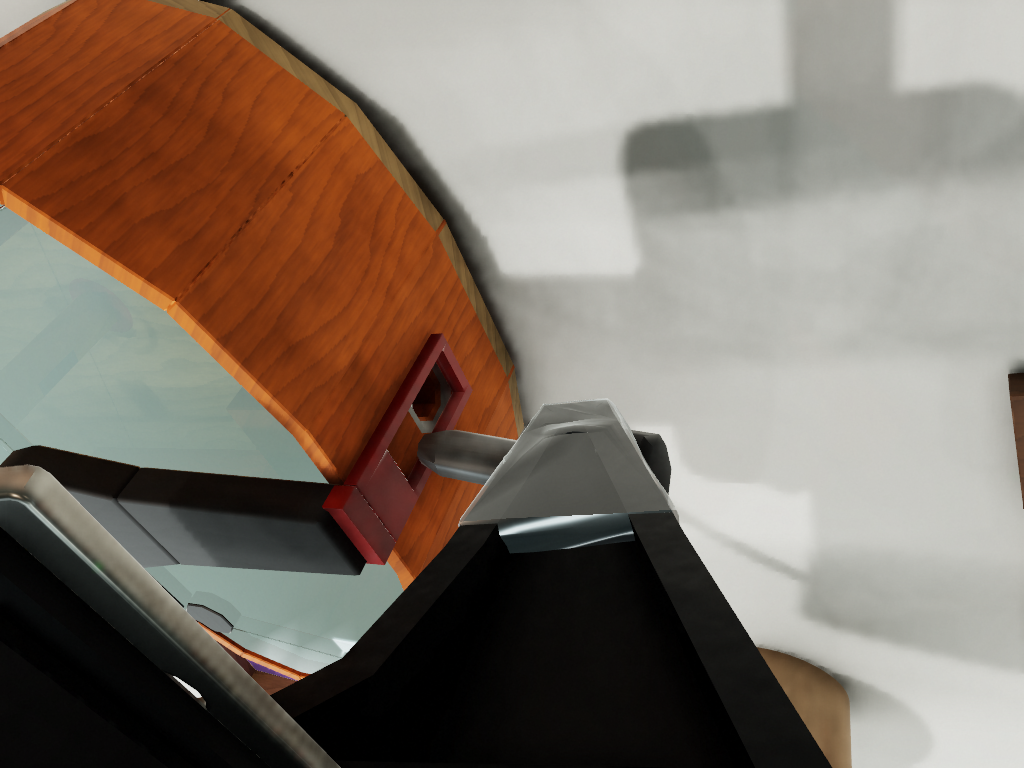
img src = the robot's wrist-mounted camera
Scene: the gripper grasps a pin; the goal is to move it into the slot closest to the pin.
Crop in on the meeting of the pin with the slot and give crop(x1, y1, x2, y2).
crop(160, 270, 550, 660)
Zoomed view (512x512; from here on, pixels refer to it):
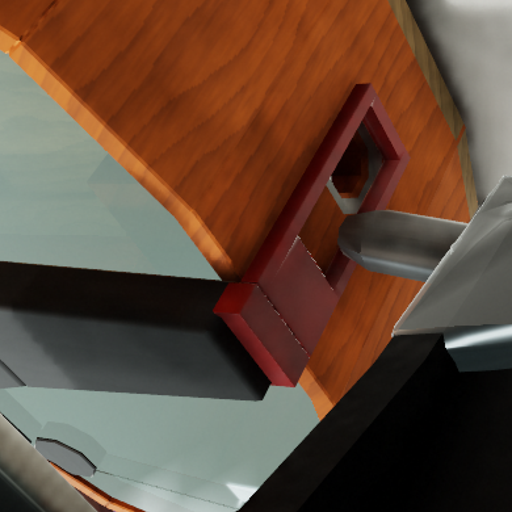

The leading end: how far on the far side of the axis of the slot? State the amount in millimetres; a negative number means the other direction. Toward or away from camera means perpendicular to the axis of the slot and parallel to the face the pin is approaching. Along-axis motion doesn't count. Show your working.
Leading end at (347, 234), slot at (352, 196)
Gap along the axis ≈ 4.8 mm
Pushed straight in, it lands at (319, 234)
Its miss has a component of 33.0 px closer to the camera
Scale that way ≈ 4.1 px/mm
Offset = 33.0 / 4.1 = 8.0 mm
Answer: -8.0

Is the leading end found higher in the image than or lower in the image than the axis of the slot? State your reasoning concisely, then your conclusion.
Leading end at (347, 234), slot at (352, 196)
Gap along the axis ≈ 4.8 mm
Pushed straight in, it lands at (319, 234)
Its miss has a component of 37.8 px down in the image
Scale that way ≈ 7.11 px/mm
Offset = 37.8 / 7.11 = 5.3 mm
Answer: Lower

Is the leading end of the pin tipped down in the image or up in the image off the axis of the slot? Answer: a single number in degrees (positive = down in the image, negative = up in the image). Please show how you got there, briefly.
Leading end at (347, 234)
10 mm back along its center line: (410, 245)
If it were straight, that would be at (411, 234)
The difference has a component of 11.6 px down in the image
At about 7.65 px/mm, that's 11.6 / 7.65 = 1.5 mm
Its back end leans asin(1.5 / 10) = 9° that way, so its leading end points up in the image
Answer: -9

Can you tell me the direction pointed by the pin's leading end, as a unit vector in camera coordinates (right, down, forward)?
[-0.87, -0.12, 0.48]
